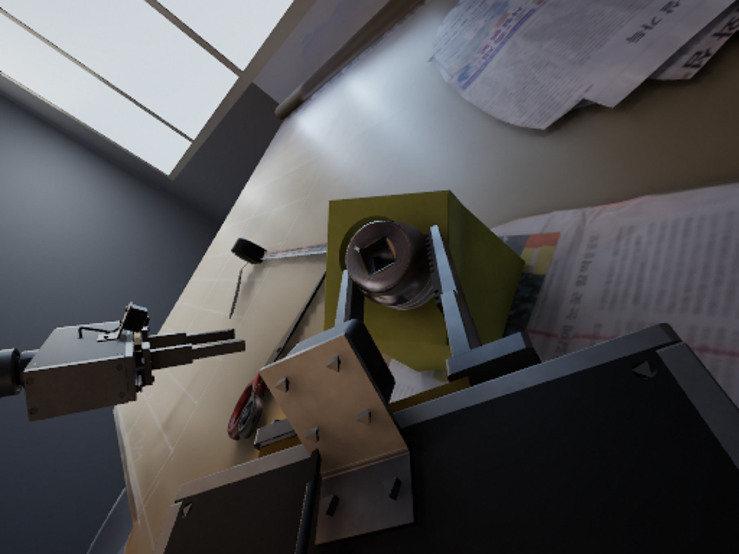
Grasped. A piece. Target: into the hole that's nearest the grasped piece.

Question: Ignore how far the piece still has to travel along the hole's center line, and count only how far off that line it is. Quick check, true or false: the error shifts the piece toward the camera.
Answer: True
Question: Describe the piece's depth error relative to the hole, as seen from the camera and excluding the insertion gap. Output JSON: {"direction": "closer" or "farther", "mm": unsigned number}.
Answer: {"direction": "closer", "mm": 22.5}
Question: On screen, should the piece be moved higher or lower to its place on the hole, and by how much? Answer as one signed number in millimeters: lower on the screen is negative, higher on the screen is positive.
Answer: +3.4 mm
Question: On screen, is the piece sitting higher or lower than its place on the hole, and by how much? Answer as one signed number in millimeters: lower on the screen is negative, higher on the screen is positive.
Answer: -3.4 mm
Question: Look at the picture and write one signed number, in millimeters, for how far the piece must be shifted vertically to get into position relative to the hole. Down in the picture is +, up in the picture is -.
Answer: -3.4 mm
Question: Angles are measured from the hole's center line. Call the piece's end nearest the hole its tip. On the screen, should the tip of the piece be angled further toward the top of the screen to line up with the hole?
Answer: Yes
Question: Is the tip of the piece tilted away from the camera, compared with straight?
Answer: No
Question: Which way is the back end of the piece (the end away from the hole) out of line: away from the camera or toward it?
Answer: Away from the camera
